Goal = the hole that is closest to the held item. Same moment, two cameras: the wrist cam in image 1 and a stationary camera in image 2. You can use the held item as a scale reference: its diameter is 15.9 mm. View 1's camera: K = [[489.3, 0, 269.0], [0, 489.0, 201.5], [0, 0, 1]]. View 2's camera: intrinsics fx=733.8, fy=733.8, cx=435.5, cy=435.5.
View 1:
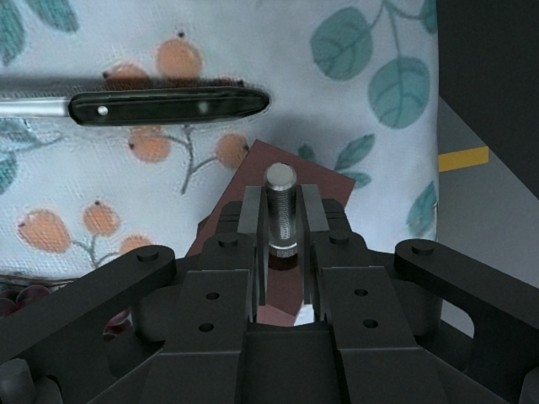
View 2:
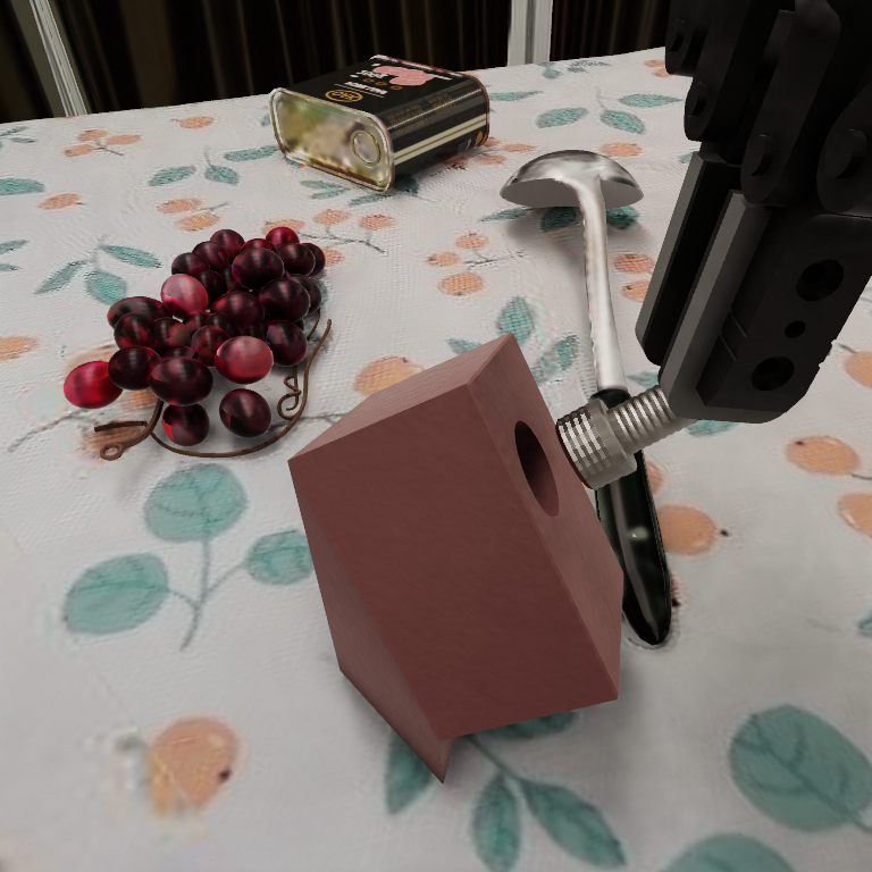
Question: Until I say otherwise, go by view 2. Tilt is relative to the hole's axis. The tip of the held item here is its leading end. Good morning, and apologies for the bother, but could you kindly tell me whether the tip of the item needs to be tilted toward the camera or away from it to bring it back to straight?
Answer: Away

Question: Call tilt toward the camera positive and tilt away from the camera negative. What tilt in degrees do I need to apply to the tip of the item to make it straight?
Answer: -3°

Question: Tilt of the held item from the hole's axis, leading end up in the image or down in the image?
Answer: Down

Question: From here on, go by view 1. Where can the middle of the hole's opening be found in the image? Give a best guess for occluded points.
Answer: (280, 246)

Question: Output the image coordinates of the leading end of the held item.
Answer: (283, 238)

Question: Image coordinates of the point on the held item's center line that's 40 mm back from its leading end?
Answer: (280, 190)

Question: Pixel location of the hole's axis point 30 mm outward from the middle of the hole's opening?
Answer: (288, 210)

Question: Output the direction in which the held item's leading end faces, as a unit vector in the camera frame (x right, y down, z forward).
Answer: [0.05, 0.44, 0.89]

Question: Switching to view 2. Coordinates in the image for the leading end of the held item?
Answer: (572, 456)

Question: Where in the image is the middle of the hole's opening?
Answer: (537, 468)

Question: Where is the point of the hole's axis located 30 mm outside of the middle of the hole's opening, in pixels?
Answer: (683, 415)

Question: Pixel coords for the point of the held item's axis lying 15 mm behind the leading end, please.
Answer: (642, 420)

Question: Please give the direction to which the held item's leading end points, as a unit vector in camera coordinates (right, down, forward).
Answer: [-0.83, 0.46, 0.31]

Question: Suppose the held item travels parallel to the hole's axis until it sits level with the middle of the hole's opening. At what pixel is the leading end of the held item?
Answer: (537, 469)

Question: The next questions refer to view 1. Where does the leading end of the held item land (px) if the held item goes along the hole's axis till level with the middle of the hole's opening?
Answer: (281, 247)
